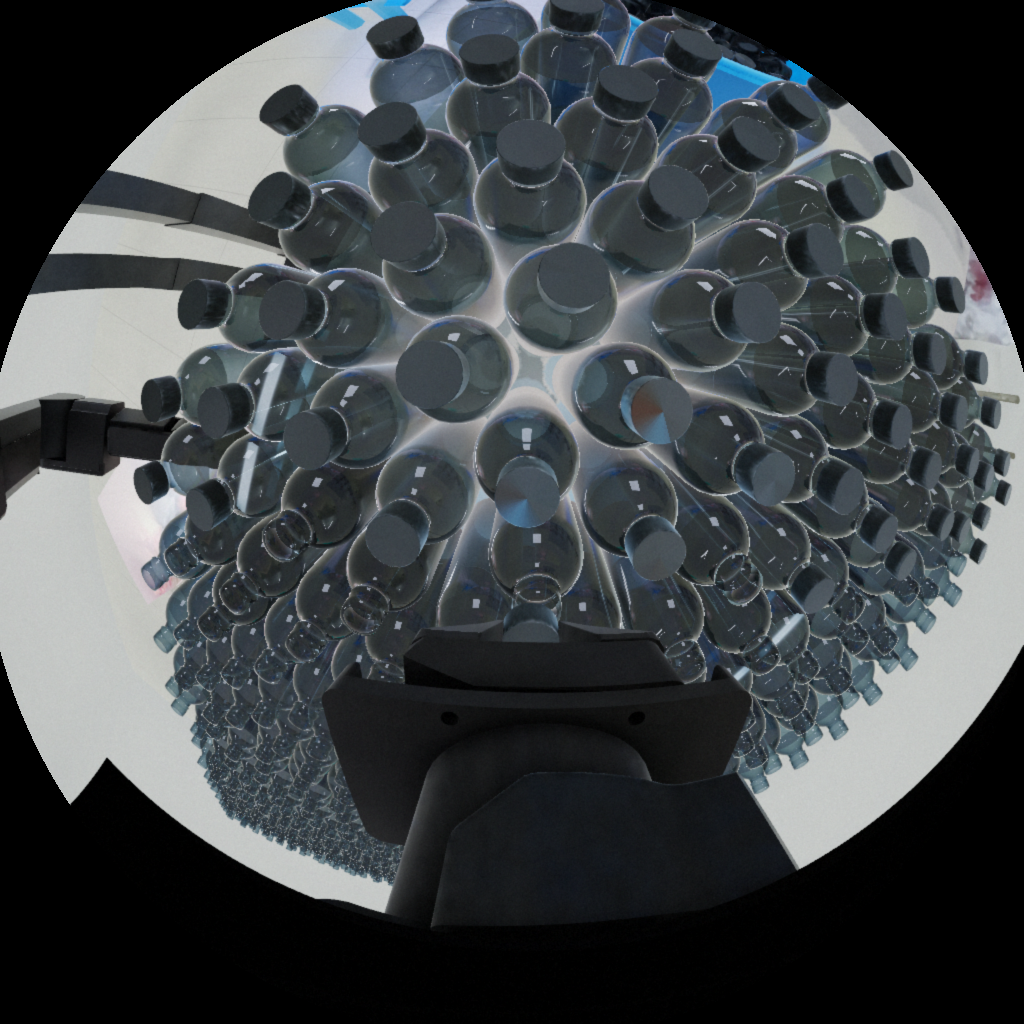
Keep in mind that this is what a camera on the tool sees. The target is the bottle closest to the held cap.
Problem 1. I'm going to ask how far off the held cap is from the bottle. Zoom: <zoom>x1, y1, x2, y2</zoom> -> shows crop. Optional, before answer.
<zoom>450, 570, 570, 690</zoom>
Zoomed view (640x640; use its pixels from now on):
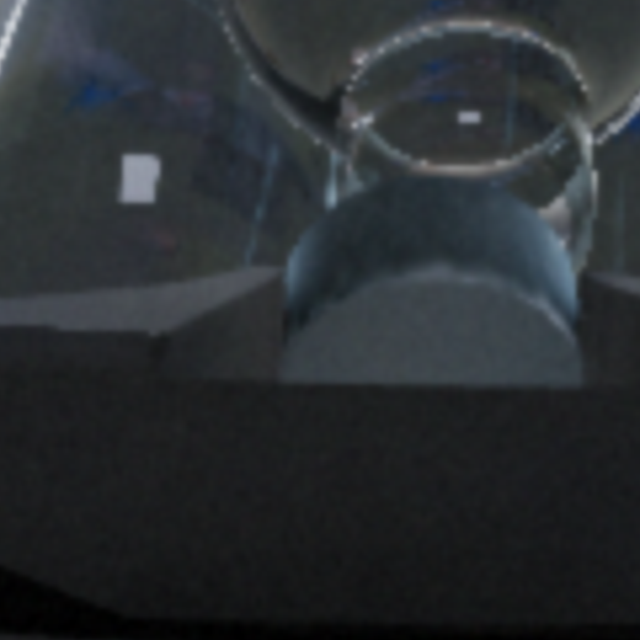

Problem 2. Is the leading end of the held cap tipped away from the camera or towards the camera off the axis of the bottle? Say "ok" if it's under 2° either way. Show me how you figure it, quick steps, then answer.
If it were straight, the held cap would be seen about 42° from end-on
It's seen about 35° from end-on
Its back end leans 42 - 35 = 7° towards the camera, so its leading end points away from the camera
=> away

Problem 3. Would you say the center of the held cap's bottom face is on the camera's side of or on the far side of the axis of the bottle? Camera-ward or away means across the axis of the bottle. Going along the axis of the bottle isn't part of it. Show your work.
Leading end at [428, 297], bottle at [468, 233]
Gap along the axis ≈ 4.9 mm
Pushed straight on, it lands at [428, 264]
Its miss has a component of 30.9 px away from the camera
Scale that way ≈ 7.75 px/mm
Offset = 30.9 / 7.75 = 4.0 mm
=> far side

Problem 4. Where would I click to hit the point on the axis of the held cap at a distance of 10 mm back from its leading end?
[430, 358]

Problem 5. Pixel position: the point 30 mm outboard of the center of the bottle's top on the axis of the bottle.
[474, 454]

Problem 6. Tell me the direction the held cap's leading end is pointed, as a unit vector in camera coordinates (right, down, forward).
[0.03, -0.29, 0.96]

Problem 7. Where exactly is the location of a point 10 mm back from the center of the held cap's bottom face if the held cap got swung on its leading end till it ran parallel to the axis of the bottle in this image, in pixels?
[428, 368]

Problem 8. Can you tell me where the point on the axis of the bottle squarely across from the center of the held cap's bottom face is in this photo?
[469, 265]

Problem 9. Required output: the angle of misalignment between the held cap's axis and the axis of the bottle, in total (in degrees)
7
